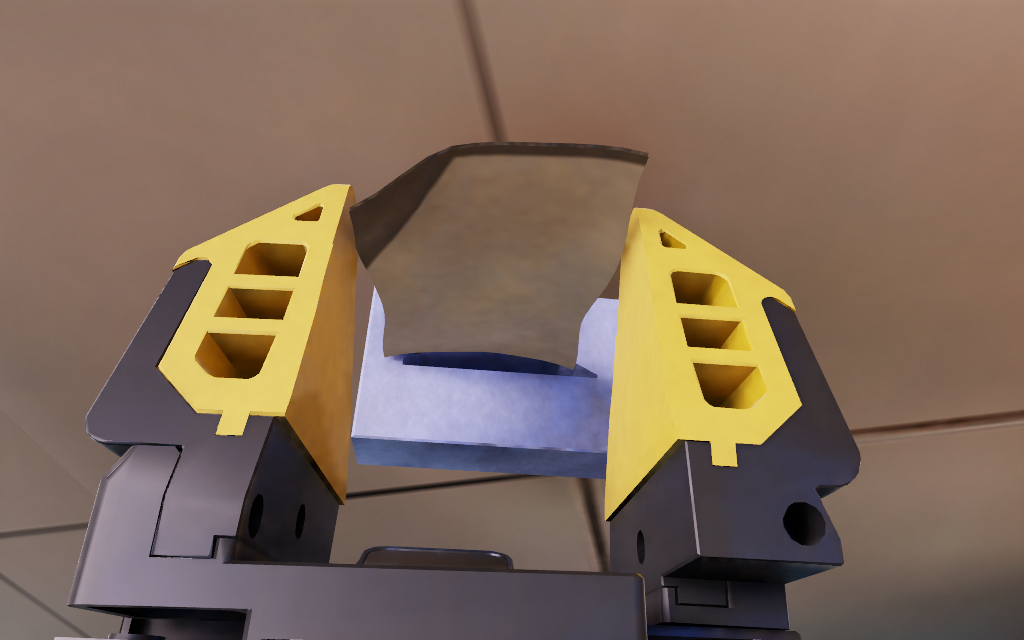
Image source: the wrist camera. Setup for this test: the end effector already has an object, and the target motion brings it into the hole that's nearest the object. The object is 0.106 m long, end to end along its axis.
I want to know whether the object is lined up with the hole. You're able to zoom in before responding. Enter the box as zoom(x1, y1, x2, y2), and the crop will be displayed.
zoom(140, 0, 720, 580)
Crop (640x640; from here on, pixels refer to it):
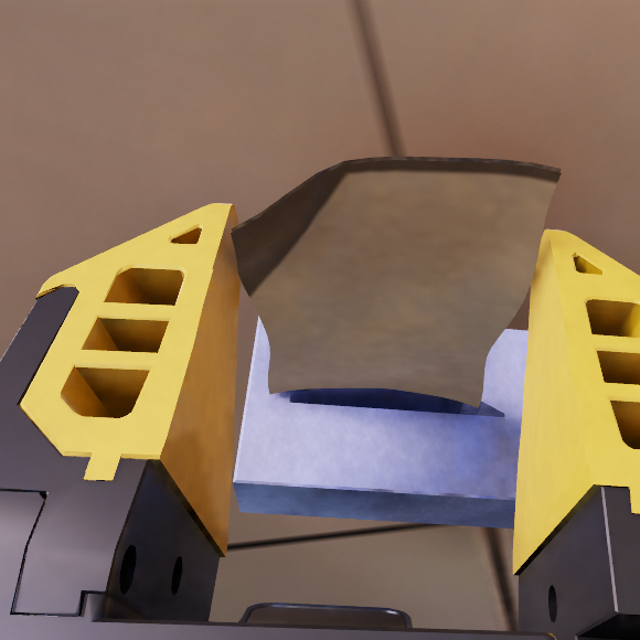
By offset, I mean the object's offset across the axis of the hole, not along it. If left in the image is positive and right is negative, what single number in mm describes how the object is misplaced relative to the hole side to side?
+6.6 mm
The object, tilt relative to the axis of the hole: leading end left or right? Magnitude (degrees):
1° left
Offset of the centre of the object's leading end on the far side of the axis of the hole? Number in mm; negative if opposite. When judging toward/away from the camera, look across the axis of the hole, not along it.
0.4
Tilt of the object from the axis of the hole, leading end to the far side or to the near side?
far side
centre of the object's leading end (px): (374, 394)
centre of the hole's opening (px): (398, 398)
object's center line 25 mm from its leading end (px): (380, 358)
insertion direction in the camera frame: [-0.09, 0.52, 0.85]
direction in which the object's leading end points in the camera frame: [-0.09, 0.39, 0.92]
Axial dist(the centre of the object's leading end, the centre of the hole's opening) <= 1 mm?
yes
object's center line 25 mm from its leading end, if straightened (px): (380, 345)
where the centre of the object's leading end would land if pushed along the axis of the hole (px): (374, 394)
